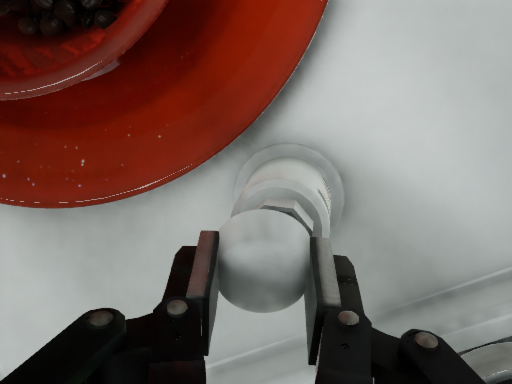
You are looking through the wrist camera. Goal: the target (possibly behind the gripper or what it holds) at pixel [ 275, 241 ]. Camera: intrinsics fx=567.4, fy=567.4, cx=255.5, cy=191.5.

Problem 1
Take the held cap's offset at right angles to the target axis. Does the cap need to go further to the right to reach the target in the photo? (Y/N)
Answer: Y

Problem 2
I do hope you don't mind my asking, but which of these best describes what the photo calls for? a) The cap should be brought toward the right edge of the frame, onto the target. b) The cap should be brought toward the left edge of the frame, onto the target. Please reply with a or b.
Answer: a

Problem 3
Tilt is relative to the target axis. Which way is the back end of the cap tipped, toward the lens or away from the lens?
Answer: Away from the lens

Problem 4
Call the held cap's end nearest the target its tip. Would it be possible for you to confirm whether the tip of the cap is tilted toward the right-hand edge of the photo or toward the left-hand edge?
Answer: It is tilted toward the left-hand edge.
